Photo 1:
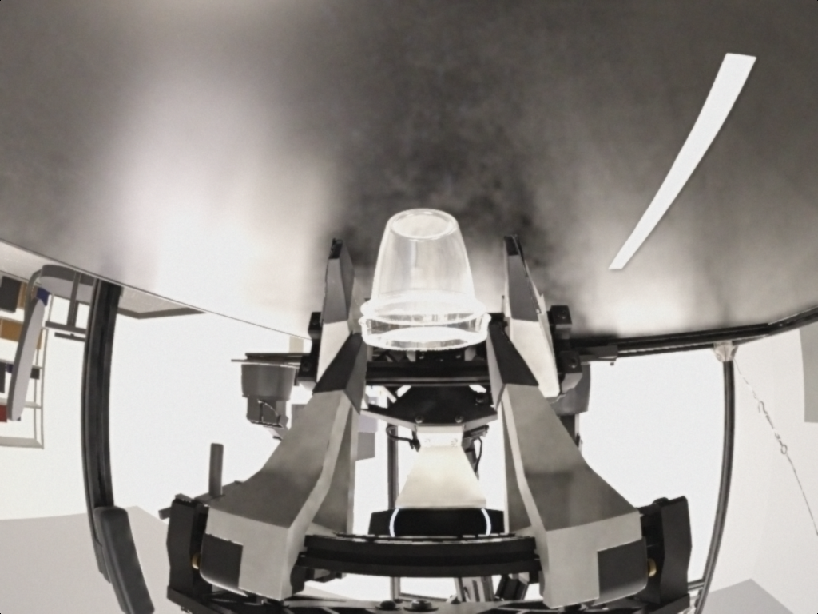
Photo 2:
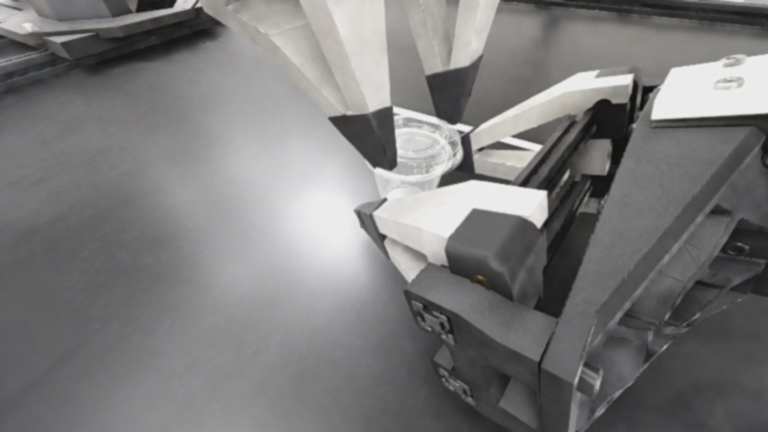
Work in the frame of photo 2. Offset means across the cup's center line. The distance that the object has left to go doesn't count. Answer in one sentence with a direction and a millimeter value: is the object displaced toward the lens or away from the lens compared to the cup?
It is displaced 1.0 mm toward the lens.

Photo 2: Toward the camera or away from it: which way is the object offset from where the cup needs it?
Toward

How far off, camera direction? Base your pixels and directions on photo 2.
1.0 mm too close to the camera.

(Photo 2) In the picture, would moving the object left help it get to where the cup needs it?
Yes

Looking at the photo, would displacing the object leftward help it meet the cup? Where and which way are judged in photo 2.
Yes
